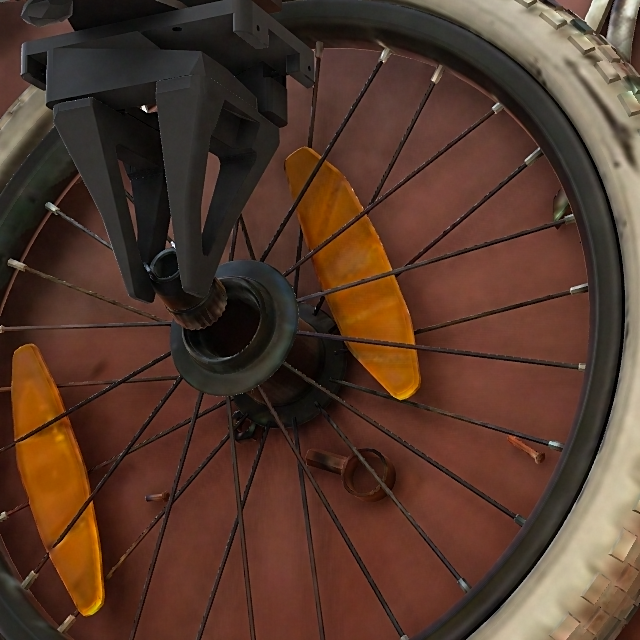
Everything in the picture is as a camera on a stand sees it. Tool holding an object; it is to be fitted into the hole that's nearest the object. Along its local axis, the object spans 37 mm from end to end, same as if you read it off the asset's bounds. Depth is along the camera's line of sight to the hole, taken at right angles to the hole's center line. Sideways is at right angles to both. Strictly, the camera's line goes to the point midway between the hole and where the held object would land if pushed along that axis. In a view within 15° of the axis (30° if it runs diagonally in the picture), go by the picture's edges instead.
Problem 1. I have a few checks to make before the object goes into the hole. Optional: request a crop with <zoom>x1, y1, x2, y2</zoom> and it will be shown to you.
<zoom>120, 170, 310, 360</zoom>
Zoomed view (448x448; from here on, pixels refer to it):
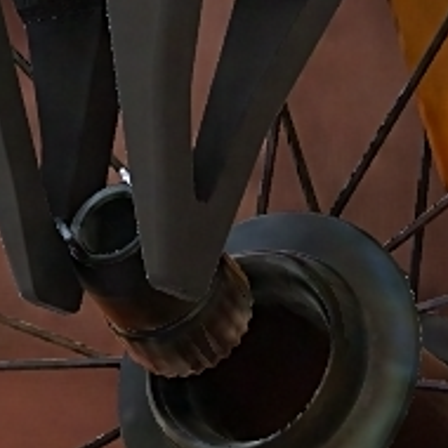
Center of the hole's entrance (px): [241, 352]
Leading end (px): [196, 324]
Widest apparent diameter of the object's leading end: 134 px
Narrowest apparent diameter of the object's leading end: 96 px
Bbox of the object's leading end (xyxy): [136, 269, 256, 381]
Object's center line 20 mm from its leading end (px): [143, 260]
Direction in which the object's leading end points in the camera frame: [0.39, 0.53, 0.76]
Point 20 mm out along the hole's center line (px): [185, 312]
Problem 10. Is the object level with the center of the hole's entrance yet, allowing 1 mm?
No
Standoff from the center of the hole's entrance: 8.0 mm
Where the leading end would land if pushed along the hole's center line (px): [218, 340]
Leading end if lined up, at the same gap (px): [219, 336]
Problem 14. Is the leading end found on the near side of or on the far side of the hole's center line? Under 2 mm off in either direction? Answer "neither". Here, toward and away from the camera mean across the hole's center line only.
Far side
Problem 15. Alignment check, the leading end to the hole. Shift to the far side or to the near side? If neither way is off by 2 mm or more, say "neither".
Near side
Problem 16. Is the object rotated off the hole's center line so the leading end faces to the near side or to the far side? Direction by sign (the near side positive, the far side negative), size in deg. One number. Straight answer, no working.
7
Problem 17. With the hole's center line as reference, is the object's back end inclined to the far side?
Yes
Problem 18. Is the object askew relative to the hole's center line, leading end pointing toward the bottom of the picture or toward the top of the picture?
Down
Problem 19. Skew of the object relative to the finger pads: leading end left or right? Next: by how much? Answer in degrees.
1° left
